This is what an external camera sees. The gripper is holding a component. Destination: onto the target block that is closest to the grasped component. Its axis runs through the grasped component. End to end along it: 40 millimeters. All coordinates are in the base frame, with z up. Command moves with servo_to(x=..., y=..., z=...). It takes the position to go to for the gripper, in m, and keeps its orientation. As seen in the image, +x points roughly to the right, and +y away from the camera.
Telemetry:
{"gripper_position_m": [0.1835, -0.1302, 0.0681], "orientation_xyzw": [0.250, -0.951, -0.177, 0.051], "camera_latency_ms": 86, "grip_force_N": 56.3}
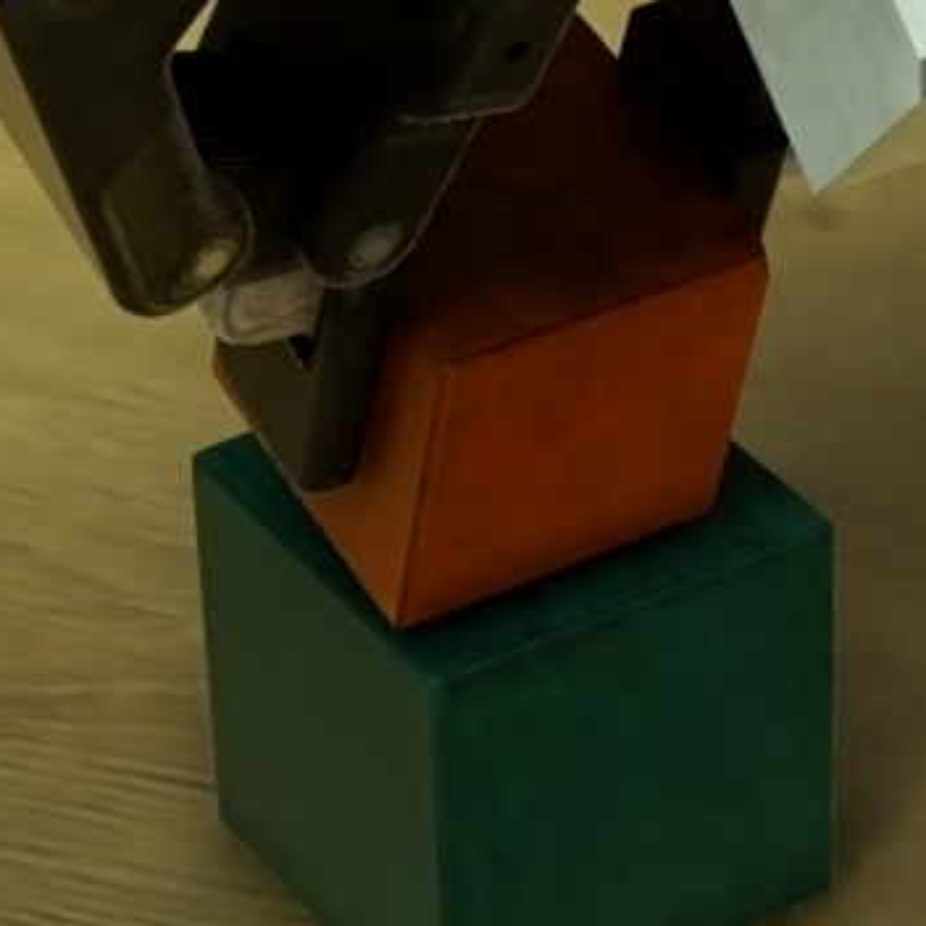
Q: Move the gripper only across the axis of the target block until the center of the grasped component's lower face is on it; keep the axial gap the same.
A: servo_to(x=0.1885, y=-0.1270, z=0.0681)
